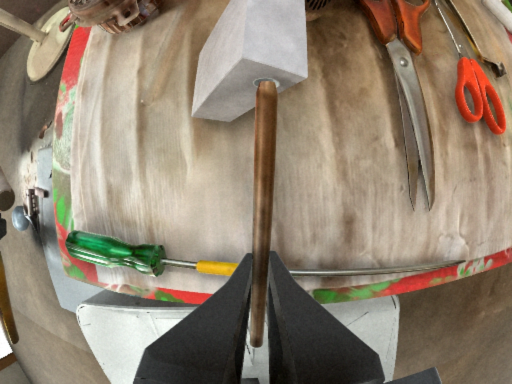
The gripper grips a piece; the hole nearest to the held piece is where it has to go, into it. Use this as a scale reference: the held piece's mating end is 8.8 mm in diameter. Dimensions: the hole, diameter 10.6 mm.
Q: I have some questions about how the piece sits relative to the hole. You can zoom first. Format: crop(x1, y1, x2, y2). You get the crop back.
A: crop(220, 10, 370, 160)
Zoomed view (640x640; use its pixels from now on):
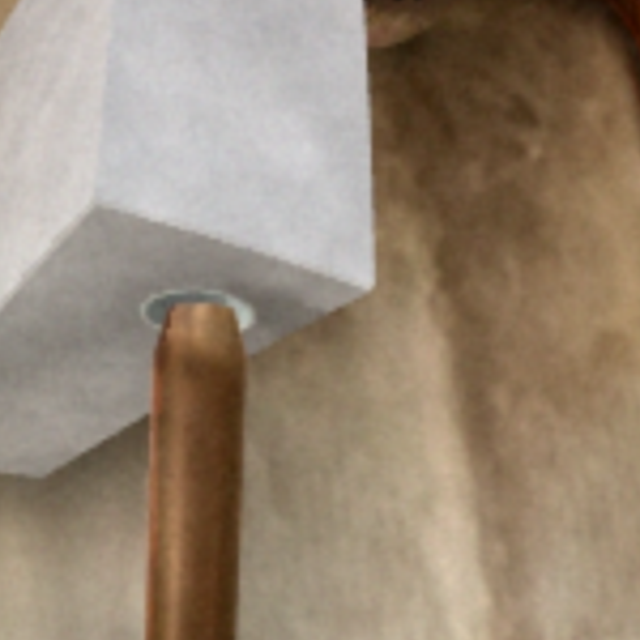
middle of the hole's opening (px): [198, 314]
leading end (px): [201, 308]
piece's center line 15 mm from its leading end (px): [196, 465]
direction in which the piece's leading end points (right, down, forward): [0.03, -0.95, -0.32]
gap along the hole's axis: 3.0 mm
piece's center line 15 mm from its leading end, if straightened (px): [194, 458]
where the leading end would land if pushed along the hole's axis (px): [202, 280]
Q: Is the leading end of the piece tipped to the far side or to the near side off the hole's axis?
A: near side
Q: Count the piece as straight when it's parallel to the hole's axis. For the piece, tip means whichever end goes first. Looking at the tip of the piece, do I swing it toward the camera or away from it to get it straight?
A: Away
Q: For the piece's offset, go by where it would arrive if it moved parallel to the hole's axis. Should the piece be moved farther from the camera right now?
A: Yes
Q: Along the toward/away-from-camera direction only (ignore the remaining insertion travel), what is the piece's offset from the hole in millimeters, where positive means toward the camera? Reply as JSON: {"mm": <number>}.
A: {"mm": 7.8}
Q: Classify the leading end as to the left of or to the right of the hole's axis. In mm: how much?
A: 0.3 mm right
